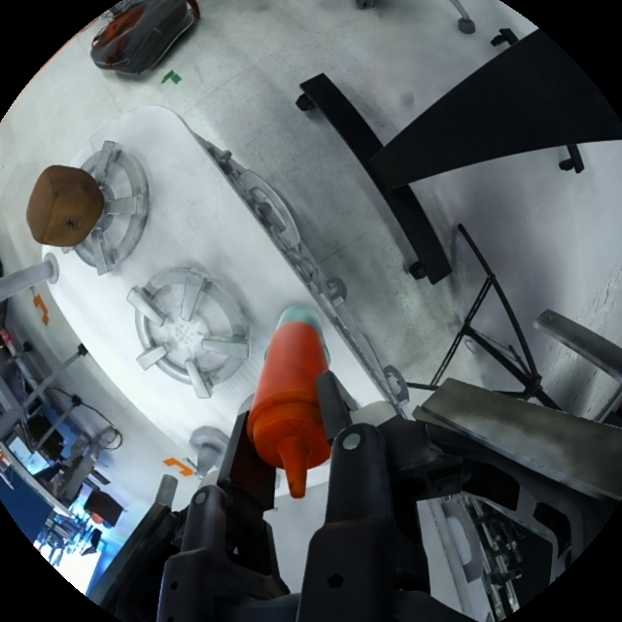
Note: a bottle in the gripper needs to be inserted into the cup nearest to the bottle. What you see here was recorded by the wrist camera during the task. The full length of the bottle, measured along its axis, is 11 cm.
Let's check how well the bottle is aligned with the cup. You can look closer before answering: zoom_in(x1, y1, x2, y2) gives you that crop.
zoom_in(160, 220, 470, 530)
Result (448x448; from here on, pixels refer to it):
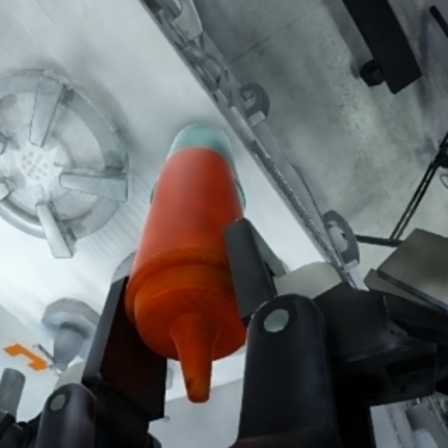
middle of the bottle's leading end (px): (196, 181)
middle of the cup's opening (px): (197, 206)
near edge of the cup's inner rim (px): (201, 165)
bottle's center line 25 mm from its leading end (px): (196, 206)
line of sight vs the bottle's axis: 22 deg
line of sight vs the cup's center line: 32 deg
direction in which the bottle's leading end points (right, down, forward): [-0.05, -0.25, 0.97]
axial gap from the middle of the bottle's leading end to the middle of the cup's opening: 6.1 mm
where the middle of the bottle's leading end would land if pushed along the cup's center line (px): (197, 175)
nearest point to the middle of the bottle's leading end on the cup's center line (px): (197, 213)
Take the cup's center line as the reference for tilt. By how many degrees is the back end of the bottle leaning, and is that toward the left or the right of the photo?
2°, toward the right.
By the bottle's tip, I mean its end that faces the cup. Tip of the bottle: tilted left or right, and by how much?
Left by 2°
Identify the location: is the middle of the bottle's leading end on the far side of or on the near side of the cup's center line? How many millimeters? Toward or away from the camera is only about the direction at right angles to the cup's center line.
17.0 mm to the near side
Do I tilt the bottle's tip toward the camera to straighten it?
Yes.
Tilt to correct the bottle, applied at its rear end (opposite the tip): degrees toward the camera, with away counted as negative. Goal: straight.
-6°
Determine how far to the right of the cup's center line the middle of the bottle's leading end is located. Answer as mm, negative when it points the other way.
-1.4
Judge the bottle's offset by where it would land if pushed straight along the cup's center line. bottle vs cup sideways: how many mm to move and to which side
1.4 mm, right
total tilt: 6 deg
